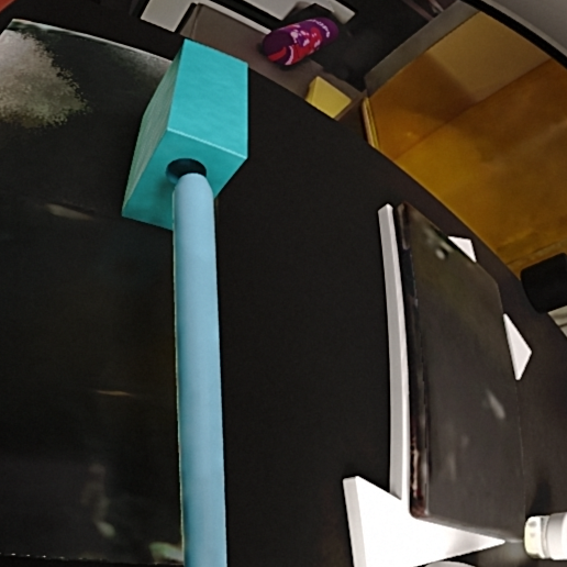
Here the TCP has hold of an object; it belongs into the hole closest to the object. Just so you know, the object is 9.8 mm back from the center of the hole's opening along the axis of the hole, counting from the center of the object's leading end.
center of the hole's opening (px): (186, 172)
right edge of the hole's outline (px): (207, 174)
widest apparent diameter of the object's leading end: 33 px
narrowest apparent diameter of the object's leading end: 20 px
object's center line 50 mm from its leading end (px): (198, 381)
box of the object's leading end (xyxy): [175, 172, 208, 192]
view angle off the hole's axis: 42.8 degrees
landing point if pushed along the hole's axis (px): (195, 157)
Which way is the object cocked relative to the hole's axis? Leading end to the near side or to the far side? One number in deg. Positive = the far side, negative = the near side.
-5.4
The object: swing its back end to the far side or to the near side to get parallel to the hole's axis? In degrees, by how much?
near side, 5.4 degrees
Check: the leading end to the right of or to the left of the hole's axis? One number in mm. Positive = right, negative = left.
2
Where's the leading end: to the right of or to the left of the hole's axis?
right
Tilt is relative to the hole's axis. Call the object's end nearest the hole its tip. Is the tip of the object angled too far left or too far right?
Too far left
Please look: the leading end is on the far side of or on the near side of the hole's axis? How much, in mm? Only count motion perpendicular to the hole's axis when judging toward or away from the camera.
near side, 6 mm
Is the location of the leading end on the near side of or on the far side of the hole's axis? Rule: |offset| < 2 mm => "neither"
near side
